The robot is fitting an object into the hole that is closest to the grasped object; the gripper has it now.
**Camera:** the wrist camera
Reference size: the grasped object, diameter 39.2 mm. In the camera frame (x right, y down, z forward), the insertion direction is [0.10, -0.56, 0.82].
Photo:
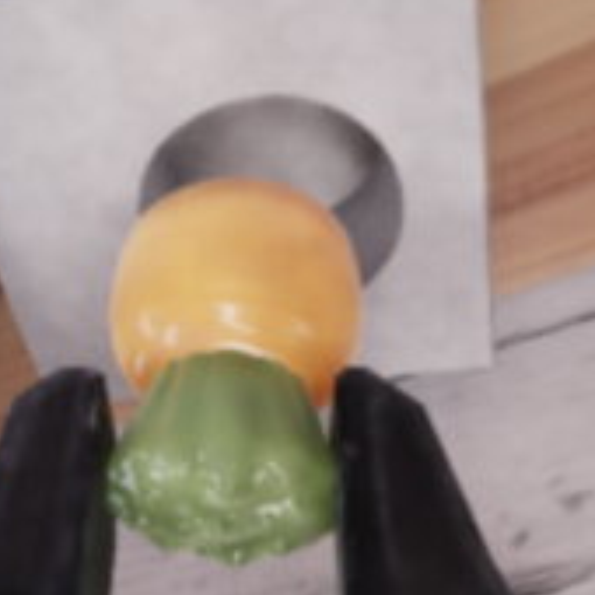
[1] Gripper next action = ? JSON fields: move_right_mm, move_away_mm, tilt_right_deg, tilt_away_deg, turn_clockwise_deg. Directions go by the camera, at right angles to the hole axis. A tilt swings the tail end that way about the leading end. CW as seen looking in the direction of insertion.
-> {"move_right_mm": 4.4, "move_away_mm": -6.0, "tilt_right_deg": 0, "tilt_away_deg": -10, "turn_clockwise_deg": 0}
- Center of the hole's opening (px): (268, 216)
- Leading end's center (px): (239, 253)
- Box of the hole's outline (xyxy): [138, 94, 403, 318]
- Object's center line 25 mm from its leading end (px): (232, 378)
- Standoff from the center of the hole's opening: 2.7 mm
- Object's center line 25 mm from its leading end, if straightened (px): (231, 358)
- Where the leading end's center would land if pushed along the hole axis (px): (240, 244)
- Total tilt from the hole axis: 10 degrees
